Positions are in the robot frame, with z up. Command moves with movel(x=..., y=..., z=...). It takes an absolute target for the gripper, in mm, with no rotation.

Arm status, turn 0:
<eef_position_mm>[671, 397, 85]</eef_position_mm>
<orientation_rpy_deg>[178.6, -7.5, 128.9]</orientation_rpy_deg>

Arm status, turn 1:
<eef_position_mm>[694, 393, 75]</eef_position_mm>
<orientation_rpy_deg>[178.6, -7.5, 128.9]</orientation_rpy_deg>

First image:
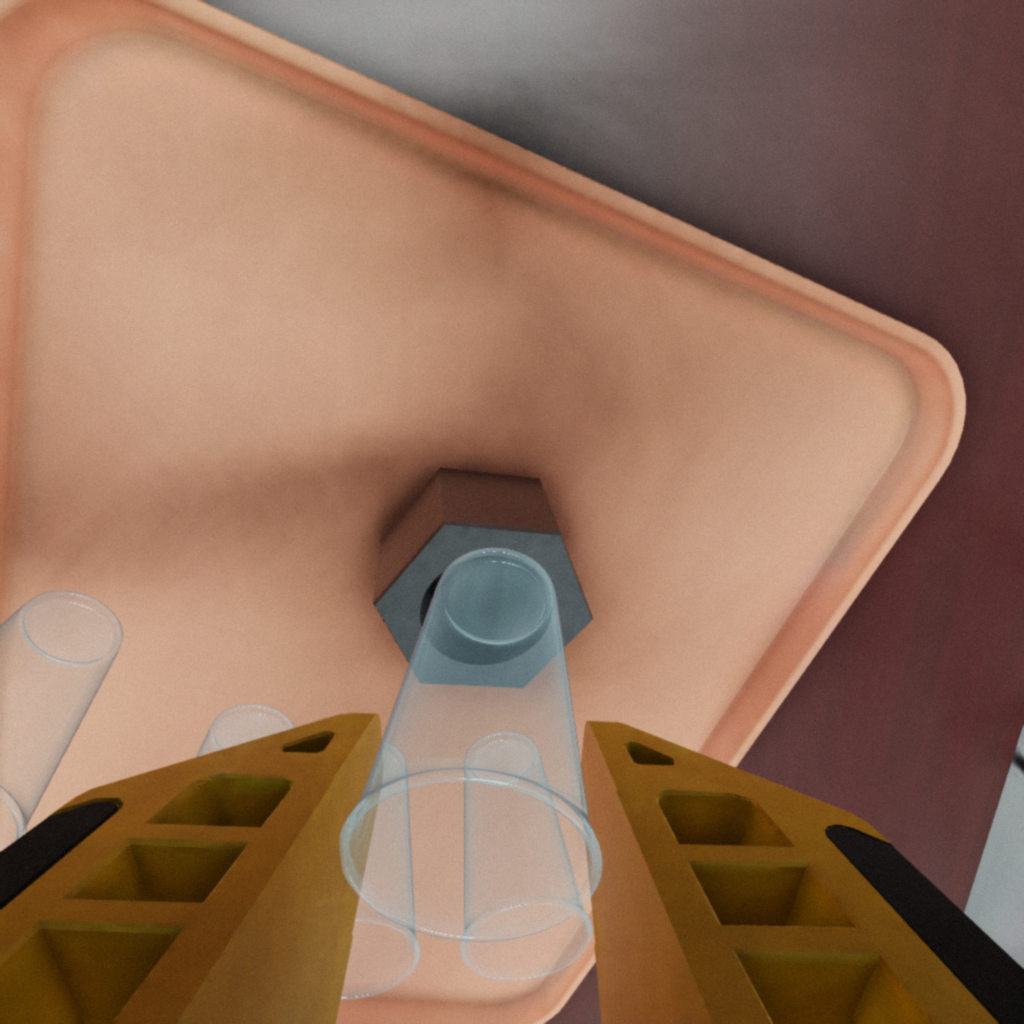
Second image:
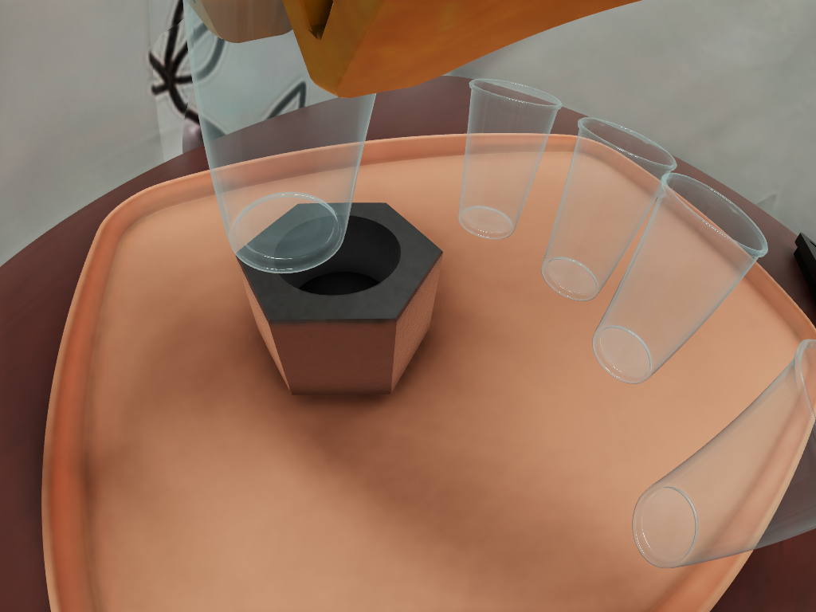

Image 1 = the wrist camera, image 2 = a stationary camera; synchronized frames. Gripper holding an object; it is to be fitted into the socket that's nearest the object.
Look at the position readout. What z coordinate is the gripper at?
75 mm
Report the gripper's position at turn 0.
[671, 397, 85]
